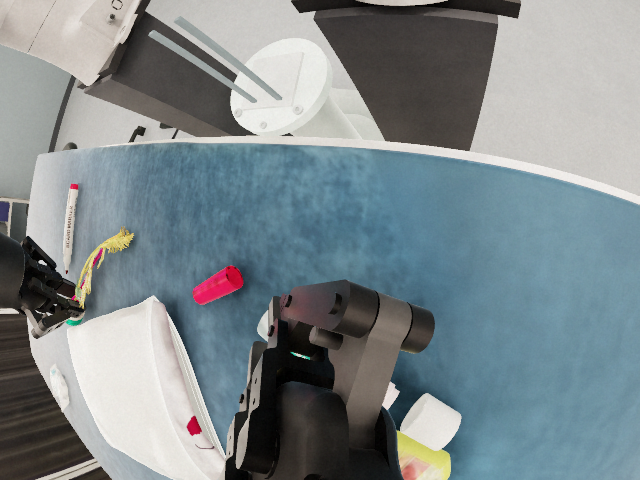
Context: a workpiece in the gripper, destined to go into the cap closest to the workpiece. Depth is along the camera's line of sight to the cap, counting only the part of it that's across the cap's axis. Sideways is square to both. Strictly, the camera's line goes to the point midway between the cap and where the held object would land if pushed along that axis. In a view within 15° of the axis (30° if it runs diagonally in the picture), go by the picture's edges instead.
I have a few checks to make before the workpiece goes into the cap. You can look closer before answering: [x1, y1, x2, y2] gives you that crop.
[360, 370, 460, 470]
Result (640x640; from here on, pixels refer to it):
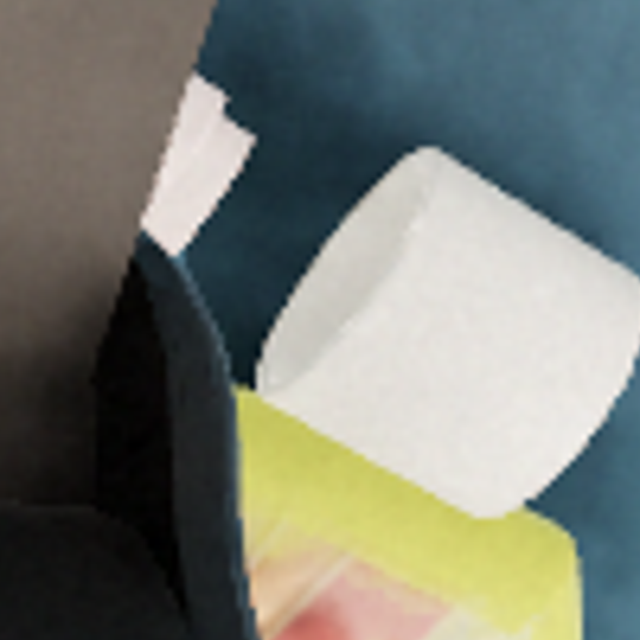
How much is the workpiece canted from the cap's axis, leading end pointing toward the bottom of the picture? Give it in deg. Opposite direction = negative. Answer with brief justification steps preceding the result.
Leading end at [187, 227]
10 mm back along its center line: [92, 163]
If it were straight, that would be at [92, 165]
The difference has a component of 2.0 px toward the top of the picture
At about 11.71 px/mm, that's 2.0 / 11.71 = 0.2 mm
Its tail end leans asin(0.2 / 10) = 1° that way, so its leading end points toward the bottom of the picture
Answer: 1
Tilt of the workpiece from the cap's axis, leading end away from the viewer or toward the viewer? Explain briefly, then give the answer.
If it were straight, the workpiece would be seen about 81° from end-on
It's seen about 86° from end-on
Its tail end leans 86 - 81 = 5° away from the viewer, so its leading end points toward the viewer
Answer: toward
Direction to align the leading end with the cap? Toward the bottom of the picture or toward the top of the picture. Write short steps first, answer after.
Leading end at [187, 227], cap at [345, 271]
Gap along the axis ≈ 14.6 mm
Pushed straight in, it lands at [326, 314]
Its miss has a component of 46.5 px toward the bottom of the picture
Scale that way ≈ 11.63 px/mm
Offset = 46.5 / 11.63 = 4.0 mm
Answer: up
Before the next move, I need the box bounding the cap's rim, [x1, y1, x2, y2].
[265, 163, 425, 379]
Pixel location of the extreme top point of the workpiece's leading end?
[254, 137]
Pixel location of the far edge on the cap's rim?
[320, 258]
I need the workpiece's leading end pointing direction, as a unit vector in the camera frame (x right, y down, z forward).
[0.77, 0.47, -0.43]
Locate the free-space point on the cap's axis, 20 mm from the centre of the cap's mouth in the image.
[159, 154]
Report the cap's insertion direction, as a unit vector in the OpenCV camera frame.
[0.79, 0.50, -0.35]
